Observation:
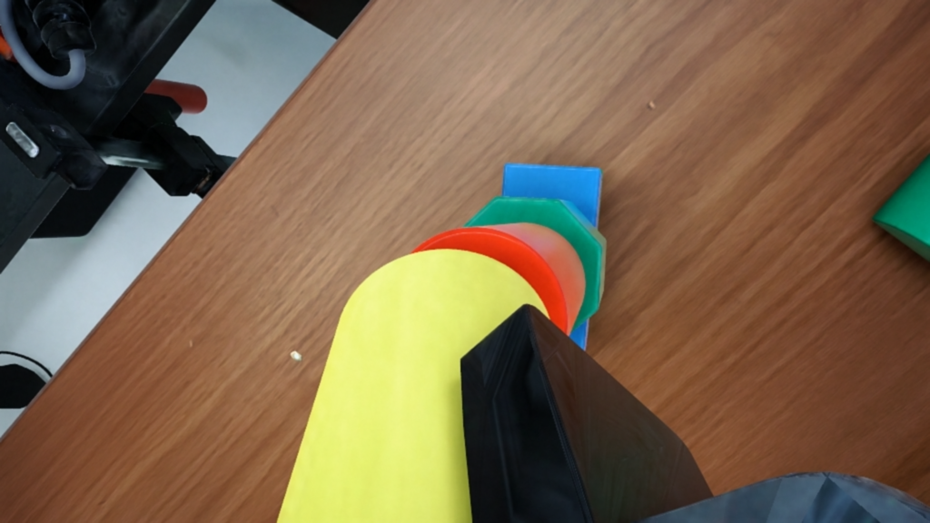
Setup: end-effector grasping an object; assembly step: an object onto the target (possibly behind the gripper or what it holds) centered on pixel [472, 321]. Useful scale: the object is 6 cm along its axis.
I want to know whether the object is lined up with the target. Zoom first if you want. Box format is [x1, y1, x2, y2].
[200, 13, 710, 523]
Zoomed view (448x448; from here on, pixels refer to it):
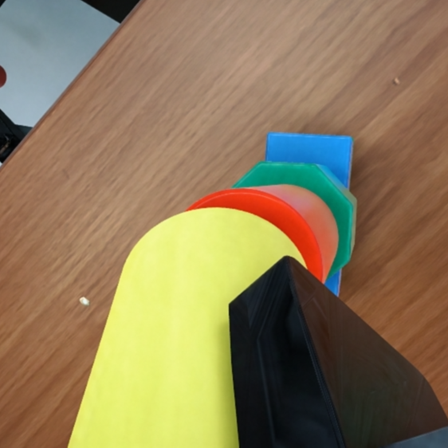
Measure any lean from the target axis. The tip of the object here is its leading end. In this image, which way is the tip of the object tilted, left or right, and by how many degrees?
Left, 14 degrees
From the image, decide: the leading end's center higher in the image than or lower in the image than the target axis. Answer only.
lower
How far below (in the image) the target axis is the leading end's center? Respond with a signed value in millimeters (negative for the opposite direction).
1.5
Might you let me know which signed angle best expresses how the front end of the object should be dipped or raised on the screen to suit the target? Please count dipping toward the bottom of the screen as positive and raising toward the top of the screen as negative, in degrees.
+18°
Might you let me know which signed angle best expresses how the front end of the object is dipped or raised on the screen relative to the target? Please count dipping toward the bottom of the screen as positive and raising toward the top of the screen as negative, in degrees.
-18°
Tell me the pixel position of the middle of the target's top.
[239, 270]
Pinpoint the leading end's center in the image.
[215, 293]
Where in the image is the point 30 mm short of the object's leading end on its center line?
[217, 428]
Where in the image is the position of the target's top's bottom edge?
[238, 352]
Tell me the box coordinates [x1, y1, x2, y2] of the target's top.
[161, 189, 322, 351]
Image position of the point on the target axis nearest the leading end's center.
[220, 284]
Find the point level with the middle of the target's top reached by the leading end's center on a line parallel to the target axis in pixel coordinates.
[234, 278]
